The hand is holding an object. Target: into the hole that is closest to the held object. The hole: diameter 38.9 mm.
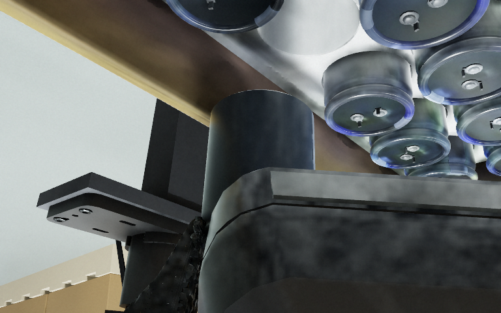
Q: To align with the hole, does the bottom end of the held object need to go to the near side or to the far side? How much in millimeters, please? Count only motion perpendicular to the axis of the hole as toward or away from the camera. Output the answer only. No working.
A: Near side, 9.6 mm
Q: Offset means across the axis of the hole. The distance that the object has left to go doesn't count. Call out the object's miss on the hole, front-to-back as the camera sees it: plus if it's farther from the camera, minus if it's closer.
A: +9.6 mm
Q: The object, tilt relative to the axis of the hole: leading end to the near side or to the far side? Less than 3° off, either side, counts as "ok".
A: ok
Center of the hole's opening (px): (307, 23)
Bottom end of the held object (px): (262, 117)
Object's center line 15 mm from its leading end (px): (260, 153)
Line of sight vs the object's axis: 58.0°
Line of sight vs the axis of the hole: 48.2°
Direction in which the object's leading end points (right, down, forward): [0.04, -0.89, 0.46]
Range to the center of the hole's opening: 18.5 cm
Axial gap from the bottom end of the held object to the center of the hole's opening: 36.7 mm
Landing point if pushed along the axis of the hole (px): (265, 40)
